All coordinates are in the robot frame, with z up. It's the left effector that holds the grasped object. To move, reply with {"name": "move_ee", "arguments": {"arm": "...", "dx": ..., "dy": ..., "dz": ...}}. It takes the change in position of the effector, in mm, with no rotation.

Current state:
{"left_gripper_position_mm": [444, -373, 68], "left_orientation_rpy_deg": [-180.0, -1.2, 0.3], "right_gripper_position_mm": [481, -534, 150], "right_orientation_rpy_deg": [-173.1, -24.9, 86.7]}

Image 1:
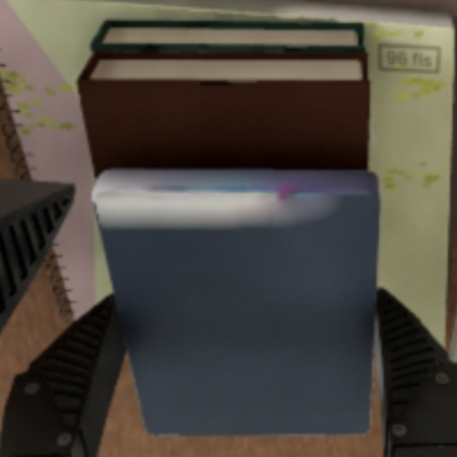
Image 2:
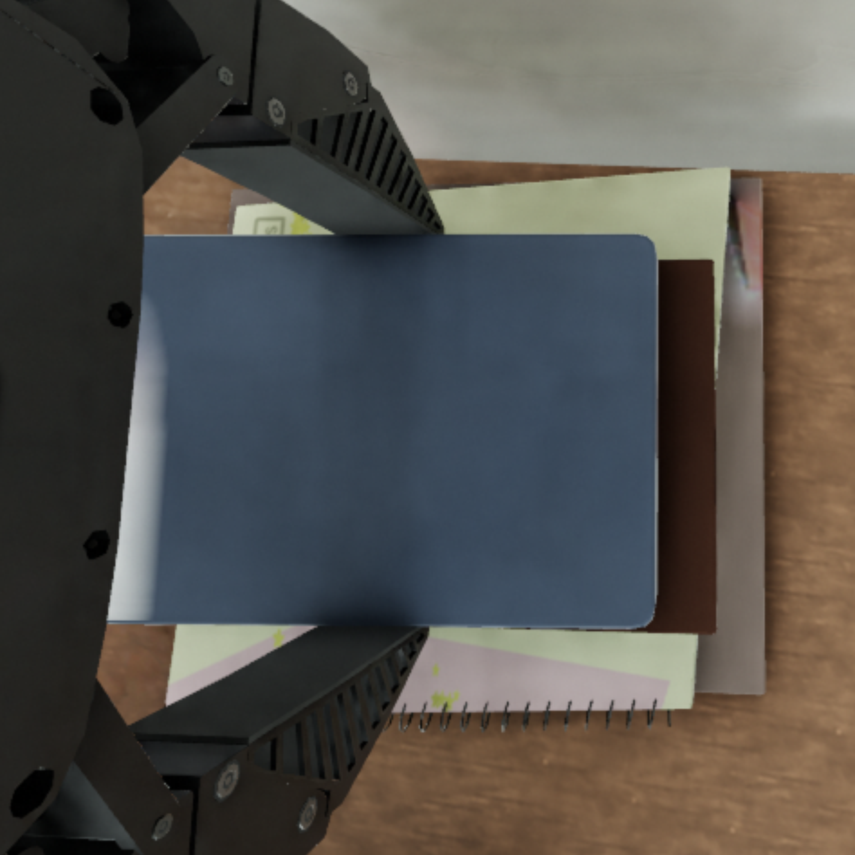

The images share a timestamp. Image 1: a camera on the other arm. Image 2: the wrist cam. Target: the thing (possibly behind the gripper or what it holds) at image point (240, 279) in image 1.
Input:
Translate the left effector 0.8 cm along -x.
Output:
{"name": "move_ee", "arguments": {"arm": "left", "dx": -8, "dy": 0, "dz": 0}}
